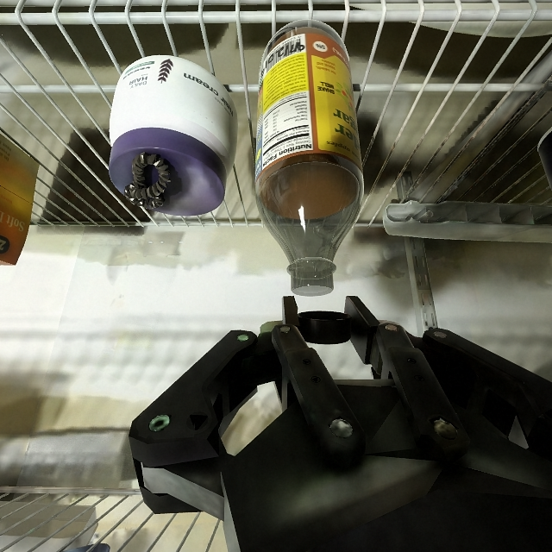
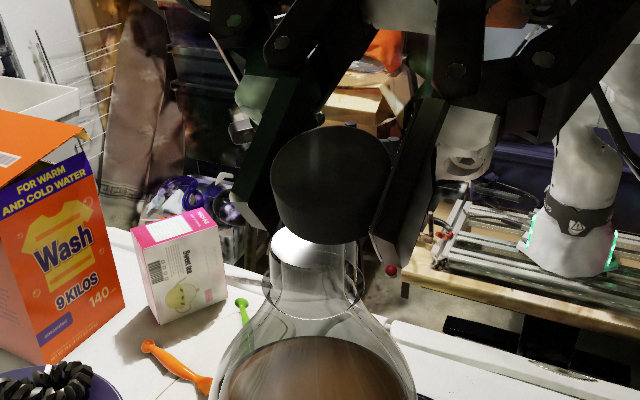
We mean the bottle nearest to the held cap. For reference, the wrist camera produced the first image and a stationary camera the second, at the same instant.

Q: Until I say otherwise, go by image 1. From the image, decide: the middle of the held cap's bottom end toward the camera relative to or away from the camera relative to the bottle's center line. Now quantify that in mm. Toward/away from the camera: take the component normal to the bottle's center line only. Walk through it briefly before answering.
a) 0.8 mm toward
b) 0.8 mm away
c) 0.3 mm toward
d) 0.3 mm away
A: Image 1: leading end at x=323, y=315, bottle at x=311, y=291
Image 2: leading end at x=335, y=198, bottle at x=312, y=242
Let g be the gap along the axis, d the offset away from image 1's camera, and s the offset to the right in image 1
s ≈ 6.0 mm
In image 1 it looks 13.1 mm out along the axis: 0.96 g + 0.27 d - 0.01 s = 13.1
In image 2 it looks 11.2 mm out along the axis: 0.84 g - 0.53 d - 0.15 s = 11.2
Solving: g = 13.9 mm, d = -0.8 mm
Answer: a

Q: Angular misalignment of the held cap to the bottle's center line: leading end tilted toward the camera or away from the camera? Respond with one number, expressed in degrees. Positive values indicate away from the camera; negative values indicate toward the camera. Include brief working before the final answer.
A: If it were straight, the held cap would be seen about 79° from end-on
It's seen about 100° from end-on
Its tail end leans 100 - 79 = 21° away from the camera, so its leading end points toward the camera
Answer: -21
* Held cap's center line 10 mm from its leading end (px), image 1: x=323, y=332
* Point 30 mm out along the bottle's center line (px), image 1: x=313, y=344
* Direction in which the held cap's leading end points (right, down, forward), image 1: [0.00, -1.00, -0.04]
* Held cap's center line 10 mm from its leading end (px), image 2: x=330, y=171
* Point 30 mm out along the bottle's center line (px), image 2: x=311, y=139
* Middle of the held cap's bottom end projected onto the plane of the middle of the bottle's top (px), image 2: x=334, y=243
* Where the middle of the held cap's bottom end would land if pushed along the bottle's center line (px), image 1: x=322, y=291
